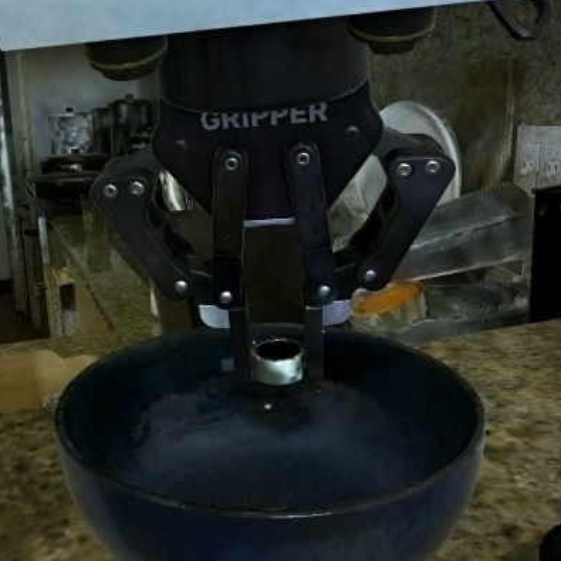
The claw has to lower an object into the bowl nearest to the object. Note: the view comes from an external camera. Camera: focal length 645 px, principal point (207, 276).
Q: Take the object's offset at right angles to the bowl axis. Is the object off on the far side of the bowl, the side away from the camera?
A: Yes
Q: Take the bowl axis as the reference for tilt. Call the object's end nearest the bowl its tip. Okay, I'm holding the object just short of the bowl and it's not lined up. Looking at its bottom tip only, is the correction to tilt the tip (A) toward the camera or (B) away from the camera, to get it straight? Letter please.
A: A
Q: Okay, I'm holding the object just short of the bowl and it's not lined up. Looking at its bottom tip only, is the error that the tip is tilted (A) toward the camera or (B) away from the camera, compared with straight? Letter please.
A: B
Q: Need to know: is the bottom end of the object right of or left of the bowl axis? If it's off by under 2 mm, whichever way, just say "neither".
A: Right
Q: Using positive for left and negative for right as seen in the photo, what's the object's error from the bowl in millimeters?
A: -6.9 mm
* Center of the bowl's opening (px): (263, 388)
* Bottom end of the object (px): (279, 371)
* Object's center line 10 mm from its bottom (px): (278, 351)
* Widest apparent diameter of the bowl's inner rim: 417 px
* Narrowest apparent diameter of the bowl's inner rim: 183 px
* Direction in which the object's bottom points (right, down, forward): [0.09, 0.94, 0.34]
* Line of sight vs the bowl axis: 65°
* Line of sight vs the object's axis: 62°
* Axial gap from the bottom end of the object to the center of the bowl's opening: 3.5 mm
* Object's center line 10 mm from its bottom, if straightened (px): (279, 350)
